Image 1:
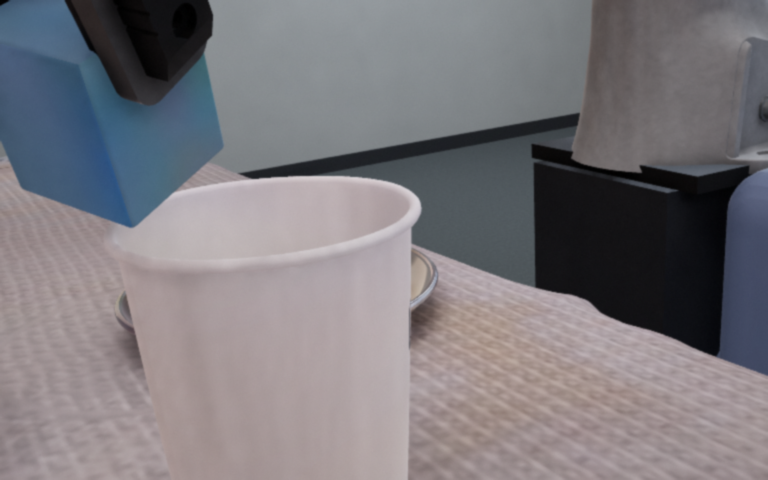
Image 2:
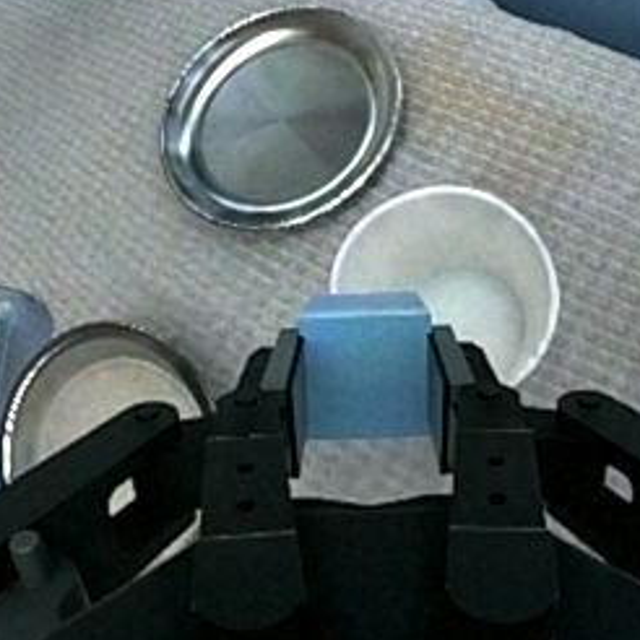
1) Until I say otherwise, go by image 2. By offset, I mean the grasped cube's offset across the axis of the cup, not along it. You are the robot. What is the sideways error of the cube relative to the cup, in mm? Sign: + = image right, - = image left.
-21.8 mm
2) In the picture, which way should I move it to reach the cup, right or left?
right
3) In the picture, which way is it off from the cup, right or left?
left
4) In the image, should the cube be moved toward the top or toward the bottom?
Top
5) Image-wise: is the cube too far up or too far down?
Too far down
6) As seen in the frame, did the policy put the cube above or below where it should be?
Below
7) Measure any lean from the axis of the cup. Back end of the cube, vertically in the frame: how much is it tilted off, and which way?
21.3°, down
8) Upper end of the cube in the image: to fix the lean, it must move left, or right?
left
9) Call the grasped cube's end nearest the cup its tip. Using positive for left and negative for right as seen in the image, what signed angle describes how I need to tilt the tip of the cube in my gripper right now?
-12.6°
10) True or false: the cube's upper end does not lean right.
false
